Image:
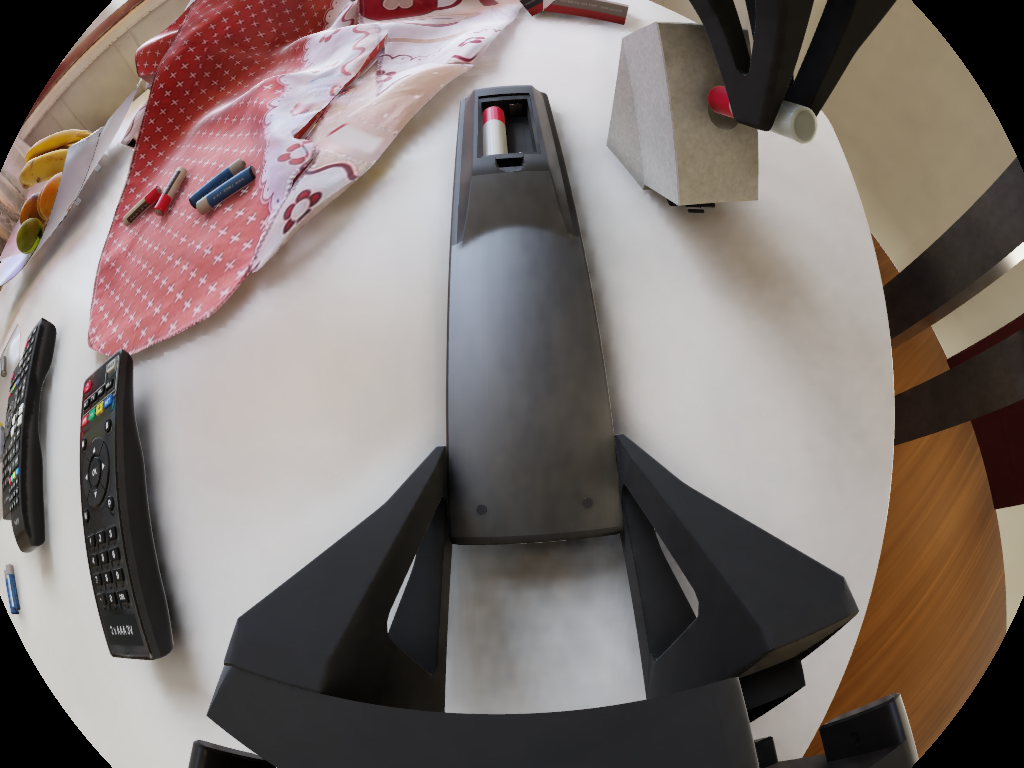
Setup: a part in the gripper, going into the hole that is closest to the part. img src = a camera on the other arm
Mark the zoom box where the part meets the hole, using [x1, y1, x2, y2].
[650, 60, 770, 180]
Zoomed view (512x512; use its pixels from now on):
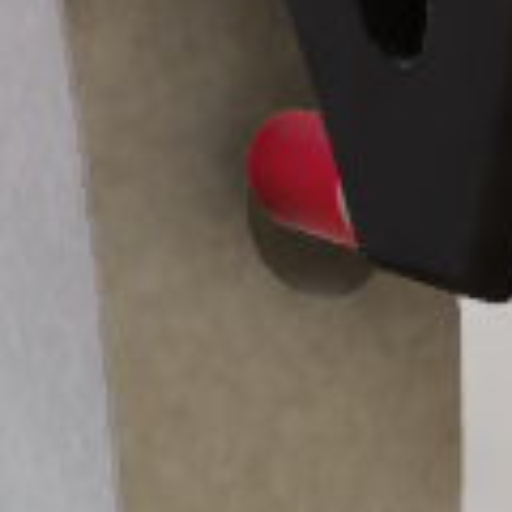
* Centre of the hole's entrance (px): (319, 219)
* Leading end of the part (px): (290, 167)
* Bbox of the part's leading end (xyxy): [237, 109, 341, 224]
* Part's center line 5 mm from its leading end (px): (323, 175)
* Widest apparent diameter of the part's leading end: 116 px
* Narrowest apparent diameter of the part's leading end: 101 px
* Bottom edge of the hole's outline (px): (320, 298)
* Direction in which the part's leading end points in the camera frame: [-0.08, -0.71, 0.70]
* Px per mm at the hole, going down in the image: 11.4
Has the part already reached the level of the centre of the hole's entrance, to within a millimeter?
Yes
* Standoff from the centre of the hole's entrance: 0.0009 m
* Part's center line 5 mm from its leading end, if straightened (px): (321, 169)
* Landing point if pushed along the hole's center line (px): (284, 167)
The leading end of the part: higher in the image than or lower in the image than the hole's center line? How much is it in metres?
0.0043 m higher
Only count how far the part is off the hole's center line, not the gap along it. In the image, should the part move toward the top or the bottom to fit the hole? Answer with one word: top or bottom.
bottom
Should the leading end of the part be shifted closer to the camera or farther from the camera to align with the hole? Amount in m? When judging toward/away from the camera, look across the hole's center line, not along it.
0.0032 m farther
